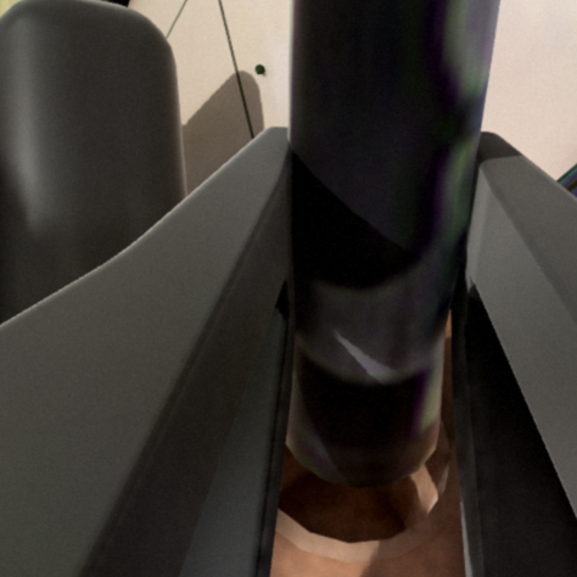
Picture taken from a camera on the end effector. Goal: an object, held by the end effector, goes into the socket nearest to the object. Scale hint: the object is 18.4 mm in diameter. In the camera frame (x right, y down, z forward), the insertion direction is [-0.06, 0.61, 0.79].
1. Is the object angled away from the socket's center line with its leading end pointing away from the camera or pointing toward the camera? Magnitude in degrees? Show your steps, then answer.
If it were straight, the object would be seen about 28° from end-on
It's seen about 38° from end-on
Its tail end leans 38 - 28 = 10° away from the camera, so its leading end points toward the camera
So: toward, 10°

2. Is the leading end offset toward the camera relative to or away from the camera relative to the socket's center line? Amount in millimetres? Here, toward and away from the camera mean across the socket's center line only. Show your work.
Leading end at (359, 428), socket at (353, 446)
Gap along the axis ≈ 2.5 mm
Pushed straight in, it lands at (357, 437)
Its miss has a component of 9.9 px away from the camera
Scale that way ≈ 7.52 px/mm
Offset = 9.9 / 7.52 = 1.3 mm
So: away, 1.3 mm

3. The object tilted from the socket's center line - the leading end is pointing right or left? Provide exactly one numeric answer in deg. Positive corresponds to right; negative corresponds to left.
4

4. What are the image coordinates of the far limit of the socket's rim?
(370, 364)

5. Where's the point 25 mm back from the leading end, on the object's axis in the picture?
(372, 271)

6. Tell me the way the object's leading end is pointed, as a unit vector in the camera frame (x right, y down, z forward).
[-0.01, 0.74, 0.67]

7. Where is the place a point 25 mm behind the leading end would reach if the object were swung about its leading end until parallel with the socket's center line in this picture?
(385, 305)

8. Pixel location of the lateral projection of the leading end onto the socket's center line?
(355, 437)
